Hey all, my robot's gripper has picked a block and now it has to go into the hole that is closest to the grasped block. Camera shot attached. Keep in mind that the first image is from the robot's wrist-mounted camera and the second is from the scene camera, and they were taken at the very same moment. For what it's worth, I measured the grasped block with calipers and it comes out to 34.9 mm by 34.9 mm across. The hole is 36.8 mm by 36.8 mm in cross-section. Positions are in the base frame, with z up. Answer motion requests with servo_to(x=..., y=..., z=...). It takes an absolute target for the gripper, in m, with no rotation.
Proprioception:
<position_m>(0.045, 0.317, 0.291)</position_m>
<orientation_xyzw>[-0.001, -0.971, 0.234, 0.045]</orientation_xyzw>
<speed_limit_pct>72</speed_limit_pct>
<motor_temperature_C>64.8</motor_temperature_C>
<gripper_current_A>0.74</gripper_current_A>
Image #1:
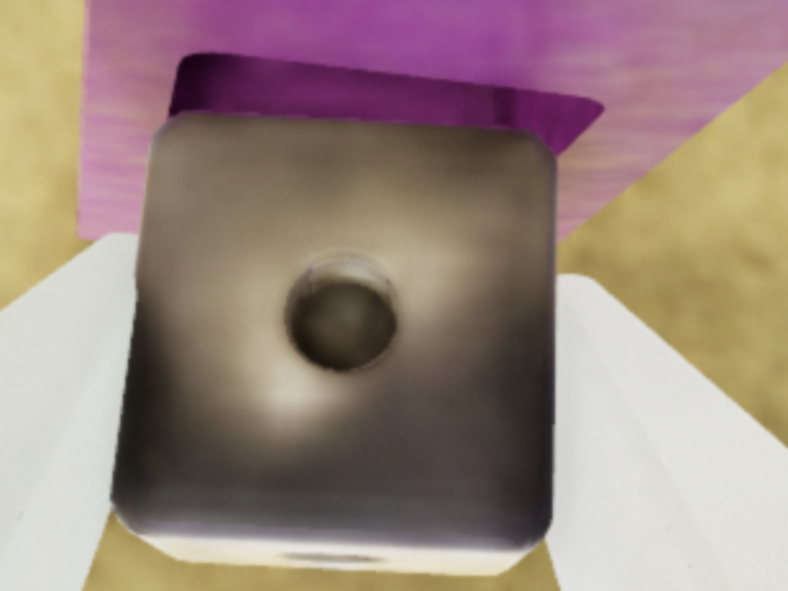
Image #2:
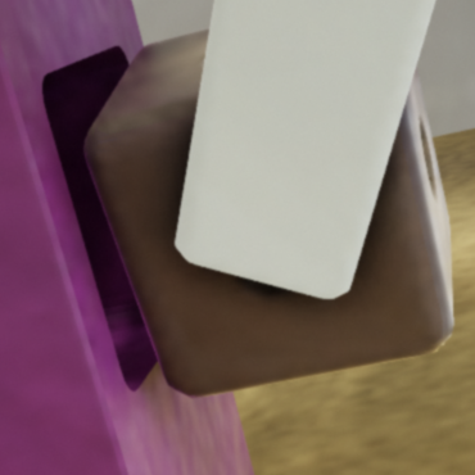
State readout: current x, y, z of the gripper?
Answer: (0.045, 0.317, 0.291)
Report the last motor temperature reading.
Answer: 64.8 C
